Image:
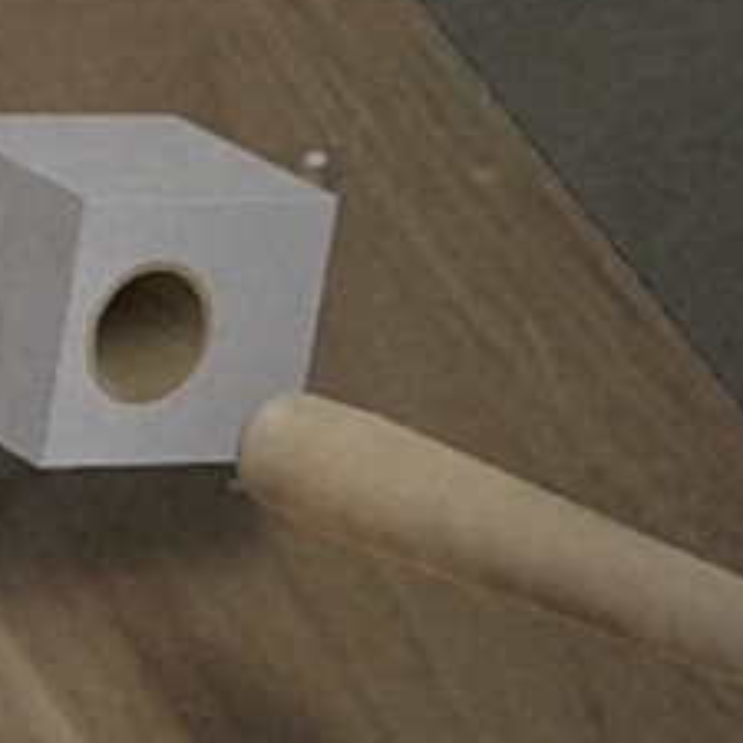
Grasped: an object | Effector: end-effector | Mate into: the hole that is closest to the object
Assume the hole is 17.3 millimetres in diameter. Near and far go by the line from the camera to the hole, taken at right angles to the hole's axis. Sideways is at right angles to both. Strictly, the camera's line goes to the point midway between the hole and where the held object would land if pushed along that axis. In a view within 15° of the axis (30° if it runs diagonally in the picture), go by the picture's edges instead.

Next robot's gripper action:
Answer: Tilt the object's tail end 5° down in the image and 5° closer to the camera, pivoting on its leading end. Shift the object 4.9 mm up in the image. Then guide it straight in.
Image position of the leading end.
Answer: [268, 442]
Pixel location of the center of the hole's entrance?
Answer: [149, 332]
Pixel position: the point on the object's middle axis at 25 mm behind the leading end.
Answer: [398, 494]
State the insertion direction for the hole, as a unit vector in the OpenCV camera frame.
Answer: [-0.52, -0.32, 0.79]
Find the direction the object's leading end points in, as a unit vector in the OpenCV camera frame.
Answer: [-0.62, -0.27, 0.74]
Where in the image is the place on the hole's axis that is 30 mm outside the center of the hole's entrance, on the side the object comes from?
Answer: [276, 403]
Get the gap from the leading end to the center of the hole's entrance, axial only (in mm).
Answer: 32.4
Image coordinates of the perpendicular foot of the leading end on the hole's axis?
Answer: [287, 408]
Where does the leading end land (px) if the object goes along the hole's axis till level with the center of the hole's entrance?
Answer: [130, 365]
